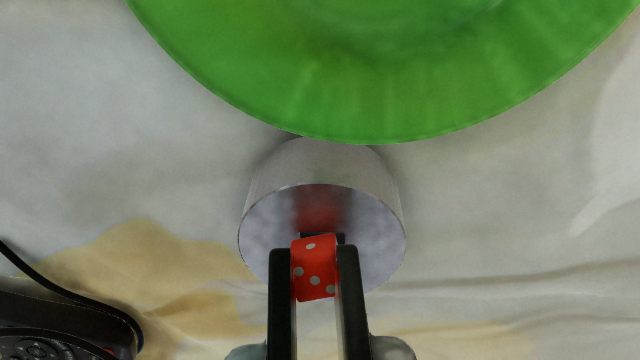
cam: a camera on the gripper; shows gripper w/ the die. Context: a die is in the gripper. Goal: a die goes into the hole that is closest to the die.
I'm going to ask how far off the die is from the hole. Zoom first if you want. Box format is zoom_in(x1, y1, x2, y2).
zoom_in(250, 200, 380, 330)
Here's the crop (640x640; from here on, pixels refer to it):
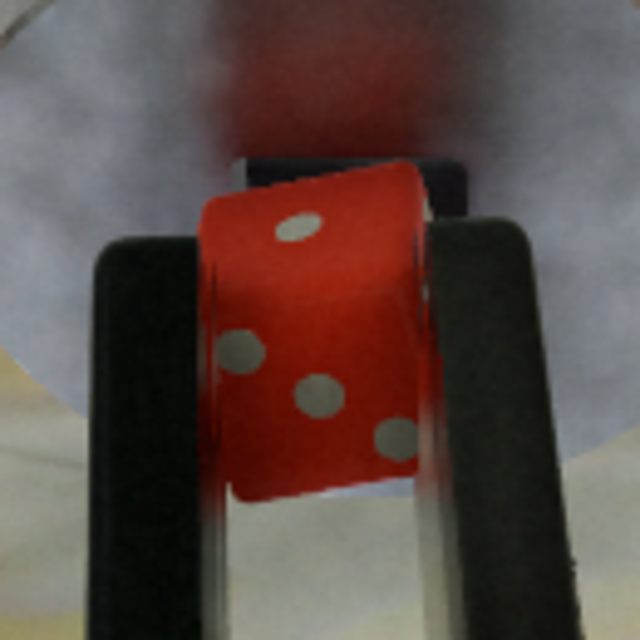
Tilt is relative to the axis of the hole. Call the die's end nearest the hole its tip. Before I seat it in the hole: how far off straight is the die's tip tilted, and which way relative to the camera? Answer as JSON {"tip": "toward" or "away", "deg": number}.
{"tip": "away", "deg": 16.3}
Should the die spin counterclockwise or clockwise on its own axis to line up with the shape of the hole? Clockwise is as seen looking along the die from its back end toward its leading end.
clockwise
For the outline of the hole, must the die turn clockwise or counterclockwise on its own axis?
clockwise
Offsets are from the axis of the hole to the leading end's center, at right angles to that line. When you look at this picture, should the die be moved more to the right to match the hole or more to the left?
right
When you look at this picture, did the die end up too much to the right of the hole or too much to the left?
left
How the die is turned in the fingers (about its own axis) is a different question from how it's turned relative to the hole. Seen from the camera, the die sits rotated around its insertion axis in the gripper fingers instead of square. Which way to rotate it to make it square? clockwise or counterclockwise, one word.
clockwise
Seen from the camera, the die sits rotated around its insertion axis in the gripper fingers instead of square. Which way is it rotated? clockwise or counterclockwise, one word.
counterclockwise
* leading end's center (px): [334, 268]
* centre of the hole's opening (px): [351, 242]
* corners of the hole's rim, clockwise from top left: [227, 155], [470, 158], [467, 323], [240, 319]
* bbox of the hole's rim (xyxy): [227, 155, 470, 323]
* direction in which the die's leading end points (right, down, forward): [0.06, -0.35, 0.93]
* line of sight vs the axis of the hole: 46.3°
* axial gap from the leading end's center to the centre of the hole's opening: 2.3 mm
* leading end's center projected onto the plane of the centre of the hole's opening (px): [336, 243]
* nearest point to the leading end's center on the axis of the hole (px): [349, 266]
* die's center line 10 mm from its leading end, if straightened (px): [327, 381]
